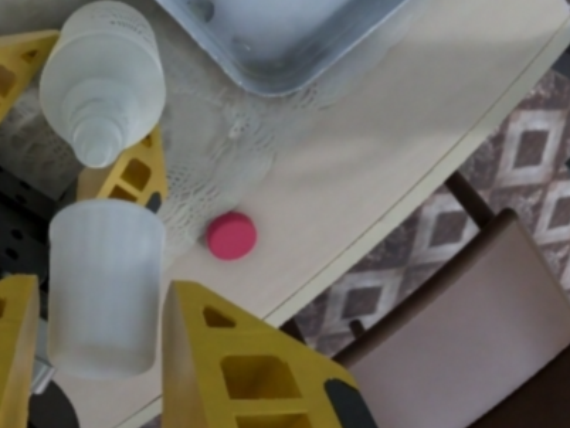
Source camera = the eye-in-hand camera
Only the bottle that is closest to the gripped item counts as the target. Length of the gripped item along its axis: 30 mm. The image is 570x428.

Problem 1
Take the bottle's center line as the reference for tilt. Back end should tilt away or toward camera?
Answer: toward
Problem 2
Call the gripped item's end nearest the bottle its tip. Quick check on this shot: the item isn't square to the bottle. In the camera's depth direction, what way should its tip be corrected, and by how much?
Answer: Away from the camera, 22°
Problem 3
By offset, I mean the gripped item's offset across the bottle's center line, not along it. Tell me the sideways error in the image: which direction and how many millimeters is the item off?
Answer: Right, 3.7 mm
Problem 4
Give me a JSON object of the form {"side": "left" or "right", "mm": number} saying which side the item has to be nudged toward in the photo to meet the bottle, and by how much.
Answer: {"side": "left", "mm": 3.7}
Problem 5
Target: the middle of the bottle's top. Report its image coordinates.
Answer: (95, 158)
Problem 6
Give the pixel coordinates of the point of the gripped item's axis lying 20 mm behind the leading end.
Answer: (103, 316)
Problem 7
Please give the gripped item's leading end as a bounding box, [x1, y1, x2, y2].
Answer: [50, 197, 165, 261]
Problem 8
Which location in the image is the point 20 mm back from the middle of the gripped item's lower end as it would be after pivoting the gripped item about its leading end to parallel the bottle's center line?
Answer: (105, 292)
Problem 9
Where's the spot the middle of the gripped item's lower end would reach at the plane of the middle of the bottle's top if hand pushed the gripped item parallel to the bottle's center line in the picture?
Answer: (109, 160)
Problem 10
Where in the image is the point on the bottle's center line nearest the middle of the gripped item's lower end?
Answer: (90, 229)
